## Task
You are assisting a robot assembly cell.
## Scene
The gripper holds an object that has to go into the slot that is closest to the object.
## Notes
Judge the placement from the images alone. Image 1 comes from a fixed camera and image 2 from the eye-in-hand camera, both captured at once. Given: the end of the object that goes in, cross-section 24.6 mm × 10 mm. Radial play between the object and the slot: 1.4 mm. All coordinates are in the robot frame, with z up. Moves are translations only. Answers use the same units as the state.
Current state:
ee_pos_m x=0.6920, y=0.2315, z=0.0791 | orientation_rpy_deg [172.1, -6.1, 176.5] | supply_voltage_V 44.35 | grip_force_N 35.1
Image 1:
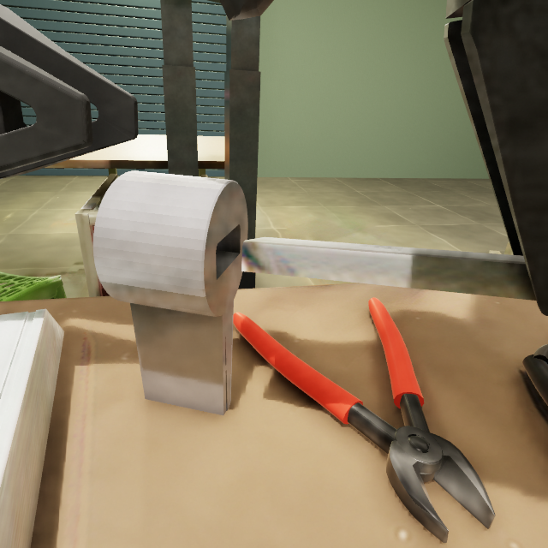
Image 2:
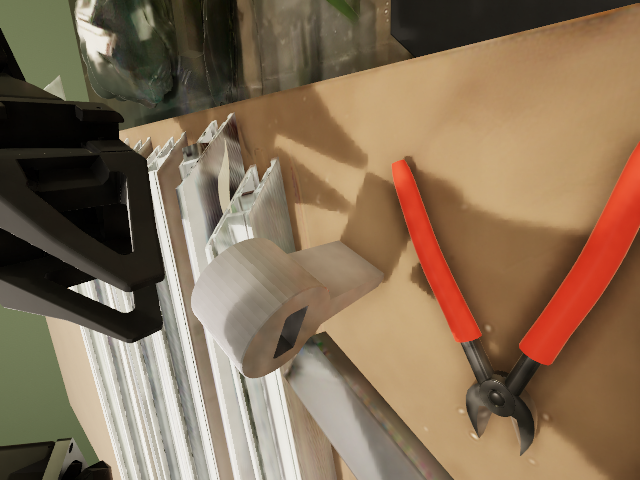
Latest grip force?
35.1 N
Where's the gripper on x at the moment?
0.6920
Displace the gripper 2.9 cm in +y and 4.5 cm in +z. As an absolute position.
x=0.6920, y=0.2605, z=0.1241
